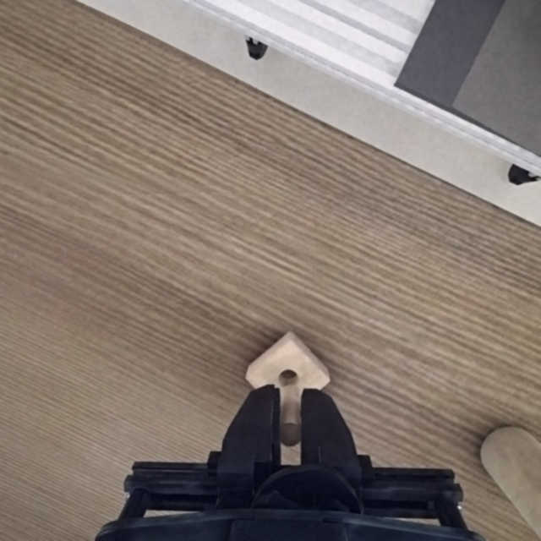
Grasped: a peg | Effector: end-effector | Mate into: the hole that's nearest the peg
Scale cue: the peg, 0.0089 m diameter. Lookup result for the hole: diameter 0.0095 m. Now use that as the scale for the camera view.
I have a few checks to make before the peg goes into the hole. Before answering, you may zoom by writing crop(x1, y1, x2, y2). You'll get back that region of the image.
crop(240, 340, 340, 440)
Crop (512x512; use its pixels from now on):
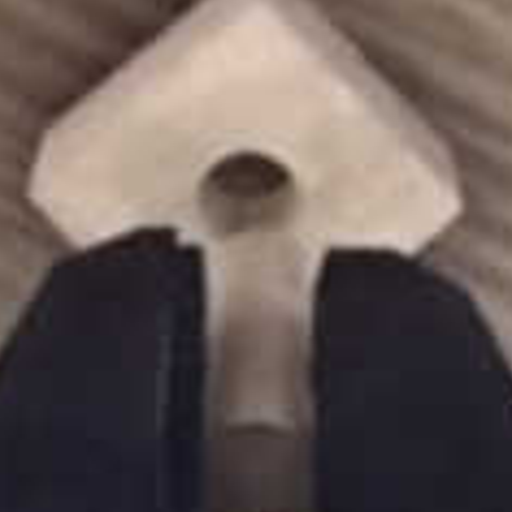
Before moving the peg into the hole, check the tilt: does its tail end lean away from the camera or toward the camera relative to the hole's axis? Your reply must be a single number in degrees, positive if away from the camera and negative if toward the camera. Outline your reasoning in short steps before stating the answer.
If it were straight, the peg would be seen about 23° from end-on
It's seen about 18° from end-on
Its tail end leans 23 - 18 = 5° toward the camera, so its leading end points away from the camera
Answer: -5
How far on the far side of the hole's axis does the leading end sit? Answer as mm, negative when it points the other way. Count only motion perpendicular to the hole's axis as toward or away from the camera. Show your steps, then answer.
Leading end at [264, 273], hole at [248, 203]
Gap along the axis ≈ 9.1 mm
Pushed straight in, it lands at [264, 234]
Its miss has a component of 31.3 px away from the camera
Scale that way ≈ 10.05 px/mm
Offset = 31.3 / 10.05 = 3.1 mm
Answer: 3.1
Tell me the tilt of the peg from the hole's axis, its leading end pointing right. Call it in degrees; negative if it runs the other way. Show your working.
Leading end at [264, 273]
30 mm back along its center line: [259, 396]
If it were straight, that would be at [264, 428]
The difference has a component of 5.1 px left
At about 12.97 px/mm, that's 5.1 / 12.97 = 0.4 mm
Its tail end leans asin(0.4 / 30) = 1° that way, so its leading end points right
Answer: 1
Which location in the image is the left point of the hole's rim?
[196, 202]
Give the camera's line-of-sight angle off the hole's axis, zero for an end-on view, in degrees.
21°
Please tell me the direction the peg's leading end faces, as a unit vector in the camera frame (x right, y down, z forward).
[0.06, -0.03, 1.00]
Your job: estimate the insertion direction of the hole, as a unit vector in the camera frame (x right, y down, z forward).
[0.05, -0.12, 0.99]
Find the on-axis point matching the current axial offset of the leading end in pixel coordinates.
[247, 240]
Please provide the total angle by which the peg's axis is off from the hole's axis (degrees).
5°
